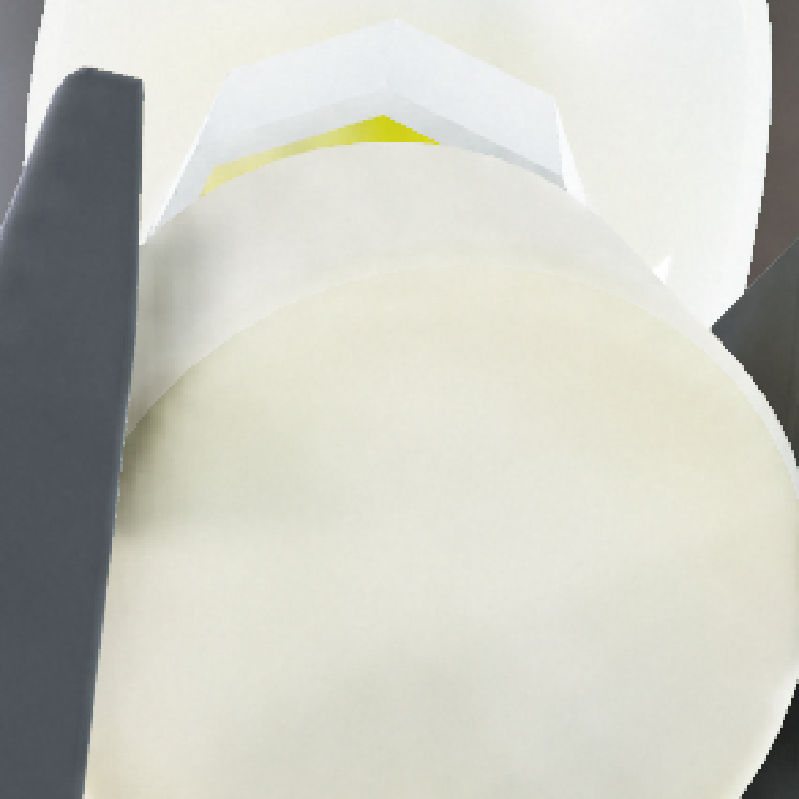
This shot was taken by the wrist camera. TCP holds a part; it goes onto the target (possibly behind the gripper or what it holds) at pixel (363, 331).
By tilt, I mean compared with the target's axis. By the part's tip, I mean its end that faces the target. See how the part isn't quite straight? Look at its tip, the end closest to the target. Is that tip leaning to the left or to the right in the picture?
Left

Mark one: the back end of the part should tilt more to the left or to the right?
left

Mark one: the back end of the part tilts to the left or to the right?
right

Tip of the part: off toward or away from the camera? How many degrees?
Away, 4.5°

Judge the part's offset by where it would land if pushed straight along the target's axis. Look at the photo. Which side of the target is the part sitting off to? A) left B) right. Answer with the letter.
B

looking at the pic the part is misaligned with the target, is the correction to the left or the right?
to the left

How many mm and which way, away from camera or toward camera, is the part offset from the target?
1.8 mm away from the camera.

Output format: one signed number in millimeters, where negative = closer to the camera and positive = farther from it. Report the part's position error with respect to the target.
1.8
